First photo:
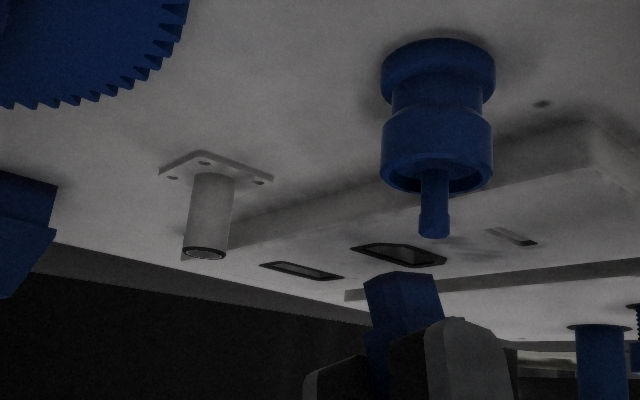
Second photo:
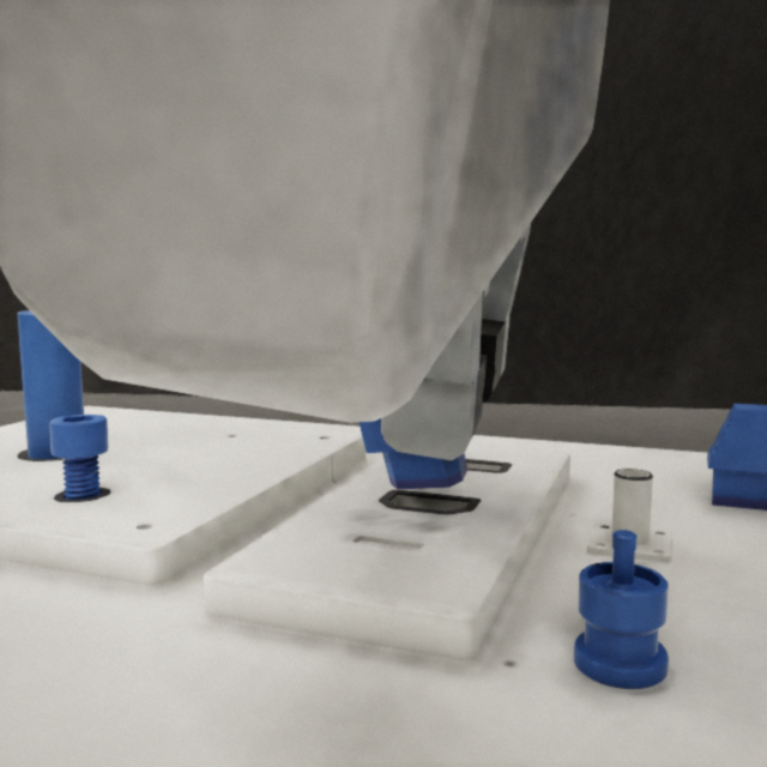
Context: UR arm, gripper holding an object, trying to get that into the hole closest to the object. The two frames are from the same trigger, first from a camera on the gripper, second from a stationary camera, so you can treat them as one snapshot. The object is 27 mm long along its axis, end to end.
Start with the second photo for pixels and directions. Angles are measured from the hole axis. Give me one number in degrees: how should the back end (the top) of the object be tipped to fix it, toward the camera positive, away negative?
-12°
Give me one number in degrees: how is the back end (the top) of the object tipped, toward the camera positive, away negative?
+12°
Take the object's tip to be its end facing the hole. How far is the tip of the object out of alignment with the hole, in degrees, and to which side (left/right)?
12 degrees, right
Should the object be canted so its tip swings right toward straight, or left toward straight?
Left
